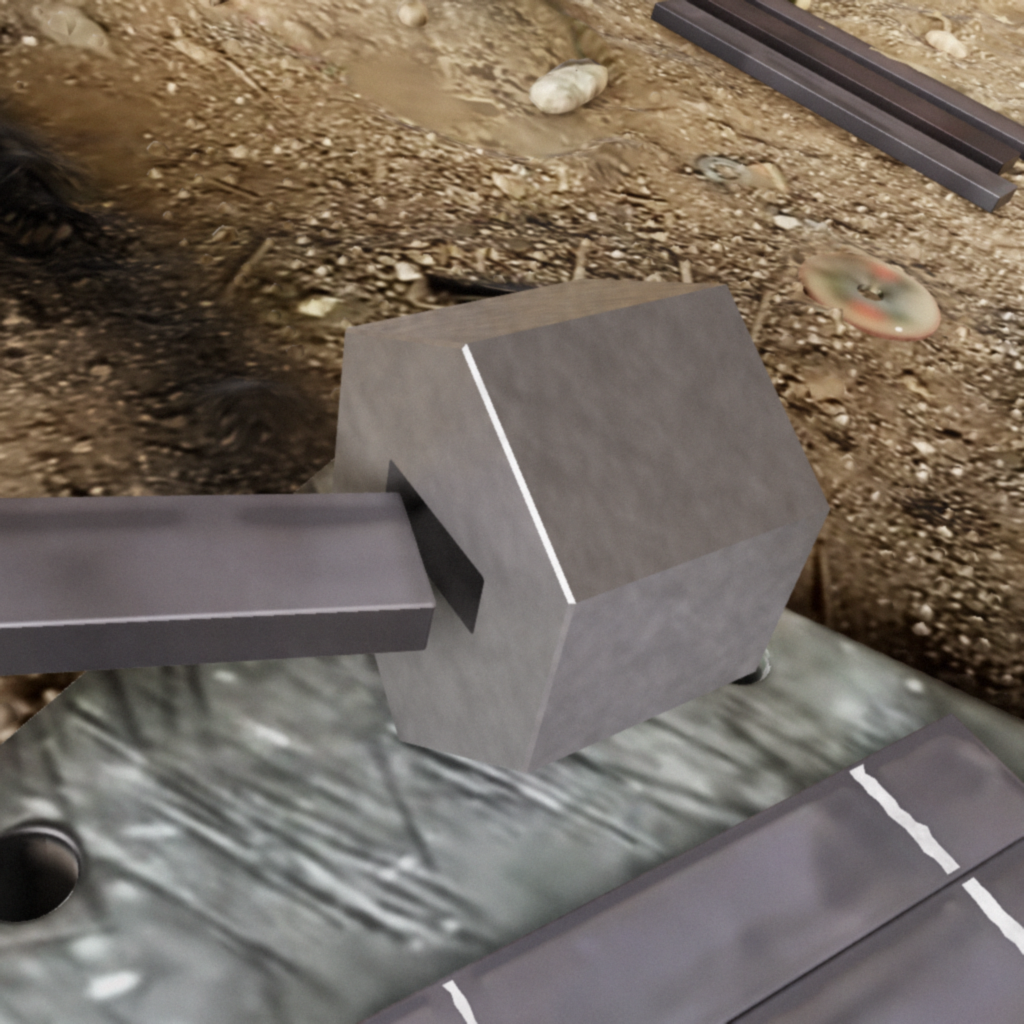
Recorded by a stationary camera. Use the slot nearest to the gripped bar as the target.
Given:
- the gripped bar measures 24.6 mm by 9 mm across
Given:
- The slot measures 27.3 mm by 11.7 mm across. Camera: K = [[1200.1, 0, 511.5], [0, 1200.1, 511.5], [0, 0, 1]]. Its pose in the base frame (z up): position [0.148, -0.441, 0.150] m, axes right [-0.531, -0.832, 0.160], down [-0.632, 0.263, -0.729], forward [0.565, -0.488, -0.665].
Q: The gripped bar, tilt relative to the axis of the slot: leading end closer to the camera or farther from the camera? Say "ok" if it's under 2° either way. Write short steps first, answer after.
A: If it were straight, the gripped bar would be seen about 66° from end-on
It's seen about 75° from end-on
Its rear end leans 75 - 66 = 9° farther from the camera, so its leading end points closer to the camera
Final answer: closer
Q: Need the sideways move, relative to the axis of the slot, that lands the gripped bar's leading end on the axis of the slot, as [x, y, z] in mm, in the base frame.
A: [2.7, 0.0, 0.7]
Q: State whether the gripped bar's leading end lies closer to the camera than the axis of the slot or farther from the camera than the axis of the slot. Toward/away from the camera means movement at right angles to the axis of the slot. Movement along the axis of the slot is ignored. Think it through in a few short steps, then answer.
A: Leading end at (413, 568), slot at (430, 544)
Gap along the axis ≈ 4.2 mm
Pushed straight in, it lands at (439, 560)
Its miss has a component of 3.6 px closer to the camera
Scale that way ≈ 2.93 px/mm
Offset = 3.6 / 2.93 = 1.2 mm
Final answer: closer
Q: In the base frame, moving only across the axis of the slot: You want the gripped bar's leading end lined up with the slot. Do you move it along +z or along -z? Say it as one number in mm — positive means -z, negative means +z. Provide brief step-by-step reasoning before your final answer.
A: Move down in the image ≈ -2.5 mm, along [-0.77, 0.00, -0.64]
Move farther from the camera ≈ 1.2 mm, along [0.64, 0.00, -0.77]
z: -2.5 × -0.64 + 1.2 × -0.77 = 0.7 mm
Final answer: -0.7
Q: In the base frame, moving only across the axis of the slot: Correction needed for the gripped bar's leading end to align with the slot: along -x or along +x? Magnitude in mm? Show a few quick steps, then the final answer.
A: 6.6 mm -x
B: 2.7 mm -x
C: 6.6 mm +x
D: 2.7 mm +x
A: Move down in the image ≈ -2.5 mm, along [-0.77, 0.00, -0.64]
Move farther from the camera ≈ 1.2 mm, along [0.64, 0.00, -0.77]
x: -2.5 × -0.77 + 1.2 × 0.64 = 2.7 mm
Final answer: D
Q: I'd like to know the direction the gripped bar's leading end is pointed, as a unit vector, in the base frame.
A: [-0.30, -0.95, -0.06]
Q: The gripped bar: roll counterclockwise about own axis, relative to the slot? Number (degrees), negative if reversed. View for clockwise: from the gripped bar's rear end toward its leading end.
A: 3
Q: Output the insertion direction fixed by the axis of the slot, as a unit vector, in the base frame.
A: [0.00, -1.00, 0.00]
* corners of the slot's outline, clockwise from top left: (389, 457), (484, 579), (472, 635), (382, 514)
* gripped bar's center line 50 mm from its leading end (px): (37, 582)
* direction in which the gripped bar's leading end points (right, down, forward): [0.94, -0.02, 0.33]
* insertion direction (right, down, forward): [0.83, -0.26, 0.49]
